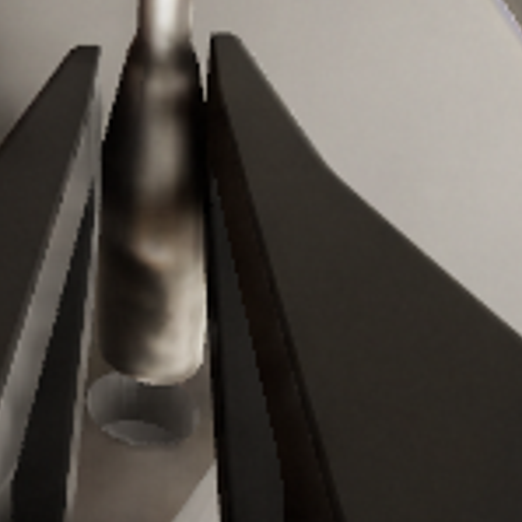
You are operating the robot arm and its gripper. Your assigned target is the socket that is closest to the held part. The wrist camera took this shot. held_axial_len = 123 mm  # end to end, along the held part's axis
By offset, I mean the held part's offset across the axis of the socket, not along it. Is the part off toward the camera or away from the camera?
away from the camera

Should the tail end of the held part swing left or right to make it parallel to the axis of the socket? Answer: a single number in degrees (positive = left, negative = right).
0

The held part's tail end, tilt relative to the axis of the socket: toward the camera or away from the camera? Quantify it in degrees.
toward, 3 degrees

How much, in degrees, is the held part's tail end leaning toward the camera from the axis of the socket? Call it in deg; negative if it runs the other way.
+3
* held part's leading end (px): (147, 348)
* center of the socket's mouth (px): (142, 407)
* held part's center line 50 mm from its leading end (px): (166, 33)
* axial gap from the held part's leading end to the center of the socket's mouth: 6.6 mm
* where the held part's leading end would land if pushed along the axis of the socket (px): (146, 381)
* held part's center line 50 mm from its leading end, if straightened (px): (165, 19)
